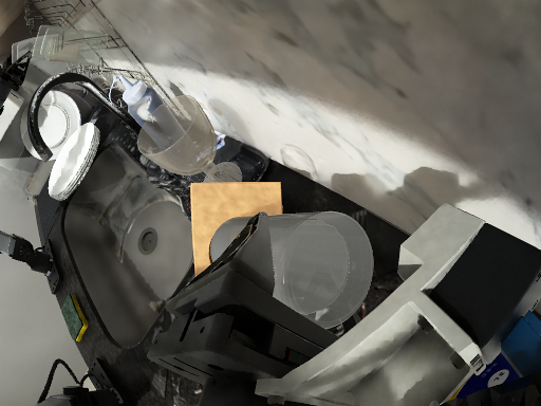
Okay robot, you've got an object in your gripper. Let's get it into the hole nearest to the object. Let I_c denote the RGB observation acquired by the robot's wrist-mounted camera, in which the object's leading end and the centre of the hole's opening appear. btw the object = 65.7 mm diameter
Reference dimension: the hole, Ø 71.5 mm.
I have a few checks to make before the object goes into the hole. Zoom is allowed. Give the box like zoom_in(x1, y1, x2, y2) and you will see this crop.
zoom_in(180, 190, 380, 390)
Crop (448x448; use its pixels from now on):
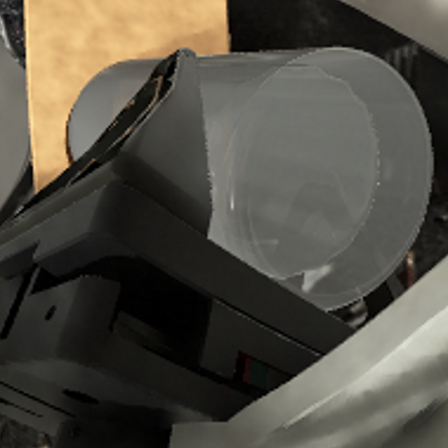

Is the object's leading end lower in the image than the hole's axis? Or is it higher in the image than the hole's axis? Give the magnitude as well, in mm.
5.6 mm higher

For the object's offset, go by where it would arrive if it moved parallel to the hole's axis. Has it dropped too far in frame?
No

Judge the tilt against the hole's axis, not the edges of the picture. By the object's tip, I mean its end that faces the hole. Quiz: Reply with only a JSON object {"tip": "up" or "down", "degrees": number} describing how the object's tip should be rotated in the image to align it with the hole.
{"tip": "up", "degrees": 2}

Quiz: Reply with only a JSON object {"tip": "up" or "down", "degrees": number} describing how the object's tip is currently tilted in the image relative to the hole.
{"tip": "down", "degrees": 2}

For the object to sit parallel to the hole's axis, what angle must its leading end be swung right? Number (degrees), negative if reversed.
6

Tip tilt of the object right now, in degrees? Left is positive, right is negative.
+6°
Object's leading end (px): [139, 131]
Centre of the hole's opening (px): [138, 138]
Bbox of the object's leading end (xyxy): [68, 58, 204, 201]
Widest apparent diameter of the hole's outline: 146 px
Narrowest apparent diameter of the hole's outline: 141 px
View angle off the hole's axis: 15°
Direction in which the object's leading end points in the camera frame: [-0.43, 0.08, 0.90]

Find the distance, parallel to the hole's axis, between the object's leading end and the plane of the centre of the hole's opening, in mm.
Can't tell exactly from this far: about 12 to 40 mm. A closer look would settle it.
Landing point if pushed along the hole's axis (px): [131, 127]
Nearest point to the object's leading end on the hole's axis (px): [146, 143]
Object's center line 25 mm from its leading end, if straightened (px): [153, 138]
